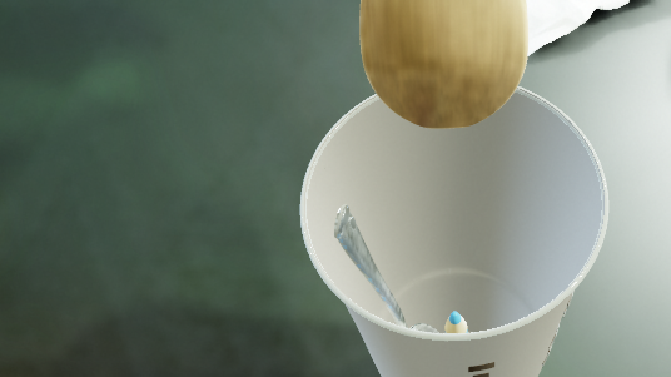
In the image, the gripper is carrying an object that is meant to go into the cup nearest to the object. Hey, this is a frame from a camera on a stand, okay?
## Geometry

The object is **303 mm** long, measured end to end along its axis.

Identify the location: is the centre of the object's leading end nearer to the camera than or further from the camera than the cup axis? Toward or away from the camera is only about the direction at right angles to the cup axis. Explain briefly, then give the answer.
Leading end at [447, 123], cup at [451, 197]
Gap along the axis ≈ 21.0 mm
Pushed straight in, it lands at [449, 161]
Its miss has a component of 36.5 px further from the camera
Scale that way ≈ 2.63 px/mm
Offset = 36.5 / 2.63 = 13.9 mm
=> Further
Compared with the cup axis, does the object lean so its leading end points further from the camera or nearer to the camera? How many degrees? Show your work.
If it were straight, the object would be seen about 35° from end-on
It's seen about 43° from end-on
Its back end leans 43 - 35 = 8° further from the camera, so its leading end points nearer to the camera
=> 8° nearer
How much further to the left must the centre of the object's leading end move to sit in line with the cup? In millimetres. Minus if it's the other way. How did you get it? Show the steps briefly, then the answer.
Leading end at [447, 123], cup at [451, 197]
Gap along the axis ≈ 21.0 mm
Pushed straight in, it lands at [449, 161]
Its miss has a component of 0.8 px to the left
Scale that way ≈ 3.11 px/mm
Offset = 0.8 / 3.11 = 0.3 mm
=> -0.3
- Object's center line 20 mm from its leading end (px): [445, 77]
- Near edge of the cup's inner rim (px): [457, 333]
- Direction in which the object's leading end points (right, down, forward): [0.09, 0.57, 0.81]
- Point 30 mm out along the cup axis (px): [449, 144]
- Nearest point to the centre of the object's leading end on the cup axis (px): [450, 161]
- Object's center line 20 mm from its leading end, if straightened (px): [445, 84]
